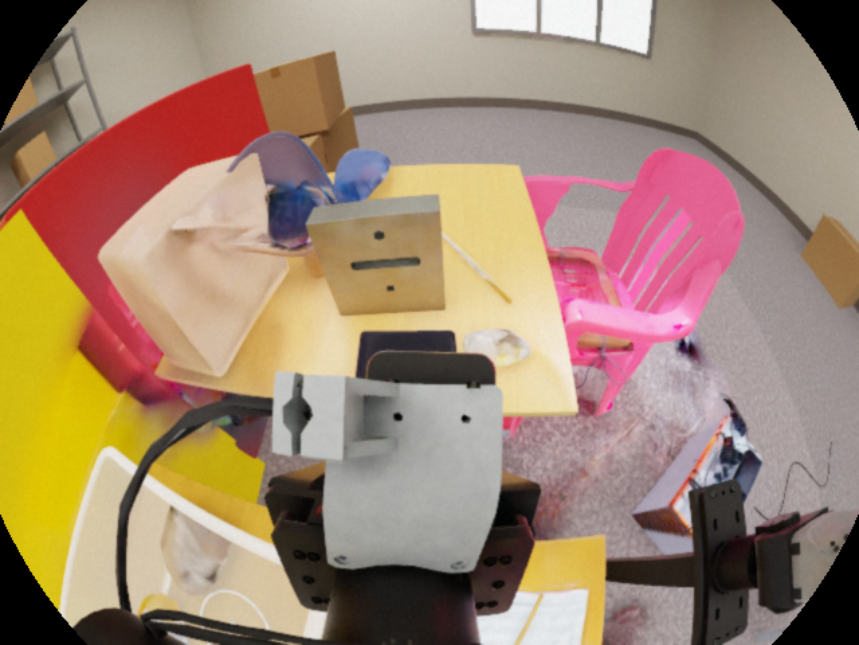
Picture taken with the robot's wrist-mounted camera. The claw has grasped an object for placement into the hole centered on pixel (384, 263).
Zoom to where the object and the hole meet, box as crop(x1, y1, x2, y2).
crop(330, 200, 540, 410)
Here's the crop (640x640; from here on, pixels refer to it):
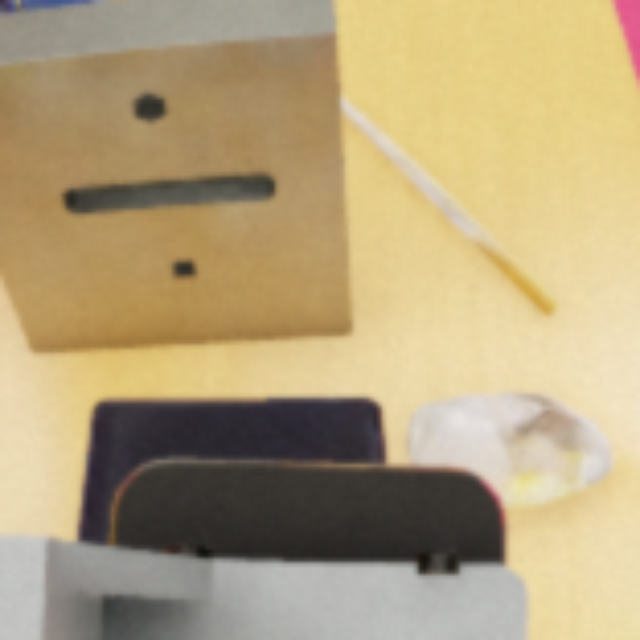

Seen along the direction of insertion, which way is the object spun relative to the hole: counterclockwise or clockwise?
It's spun clockwise.

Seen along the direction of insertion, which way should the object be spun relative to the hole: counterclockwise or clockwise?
It should be spun counterclockwise.

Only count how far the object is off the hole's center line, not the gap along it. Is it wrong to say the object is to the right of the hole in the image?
No

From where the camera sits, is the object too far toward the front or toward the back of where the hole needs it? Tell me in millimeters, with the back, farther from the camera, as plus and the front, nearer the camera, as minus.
-30.1 mm

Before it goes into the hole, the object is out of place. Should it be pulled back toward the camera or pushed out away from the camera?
Pushed out

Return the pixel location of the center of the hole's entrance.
(167, 194)

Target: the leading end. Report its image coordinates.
(236, 404)

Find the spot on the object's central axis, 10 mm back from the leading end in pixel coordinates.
(236, 435)

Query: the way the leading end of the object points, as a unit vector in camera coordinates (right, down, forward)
[-0.03, -0.77, 0.63]

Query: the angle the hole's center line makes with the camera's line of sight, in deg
40.7°

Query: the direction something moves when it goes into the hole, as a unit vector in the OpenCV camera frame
[-0.01, -0.77, 0.63]

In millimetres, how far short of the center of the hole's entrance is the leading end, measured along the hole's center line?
115.7 mm
